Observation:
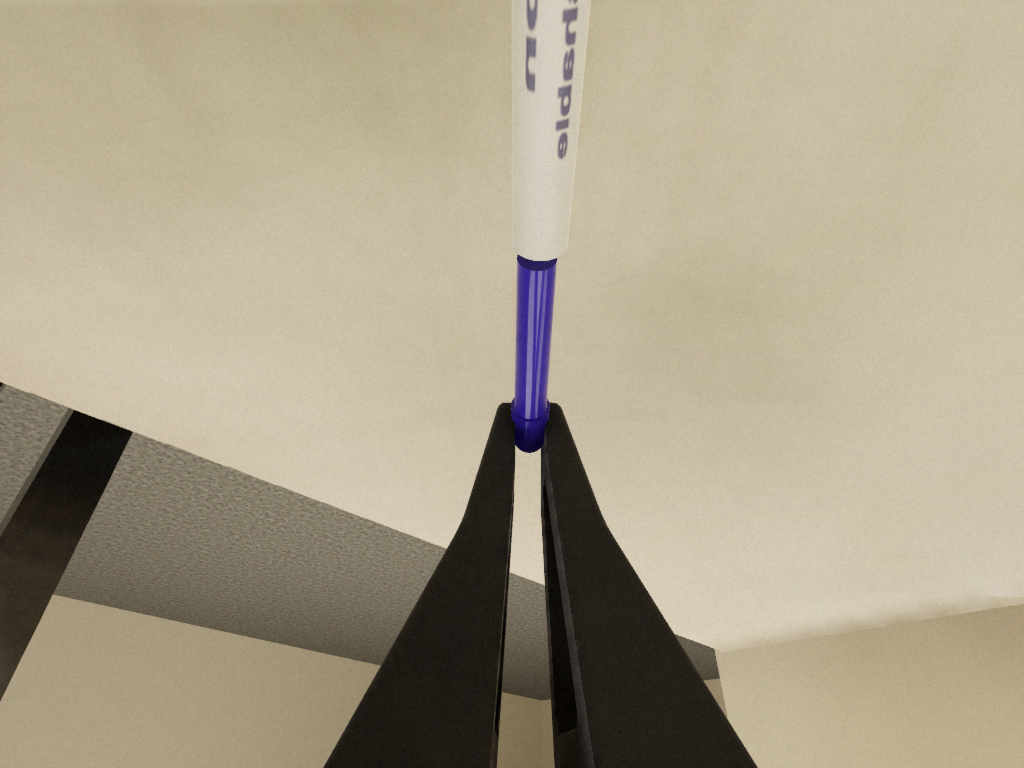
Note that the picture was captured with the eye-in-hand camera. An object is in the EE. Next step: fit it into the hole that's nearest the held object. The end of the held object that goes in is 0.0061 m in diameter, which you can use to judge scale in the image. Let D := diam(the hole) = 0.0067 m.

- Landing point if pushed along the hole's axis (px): [537, 245]

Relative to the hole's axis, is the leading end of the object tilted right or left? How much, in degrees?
0 degrees
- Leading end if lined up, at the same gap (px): [539, 255]
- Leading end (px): [537, 258]
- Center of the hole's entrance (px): [539, 242]
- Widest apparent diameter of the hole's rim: 47 px
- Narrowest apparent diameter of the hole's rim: 30 px
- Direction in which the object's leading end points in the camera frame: [0.00, -0.63, -0.77]

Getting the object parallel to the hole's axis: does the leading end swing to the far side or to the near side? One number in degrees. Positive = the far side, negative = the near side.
-1

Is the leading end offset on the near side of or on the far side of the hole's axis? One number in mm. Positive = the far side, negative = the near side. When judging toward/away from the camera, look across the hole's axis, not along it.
-0.7

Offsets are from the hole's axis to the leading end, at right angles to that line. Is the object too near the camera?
Yes
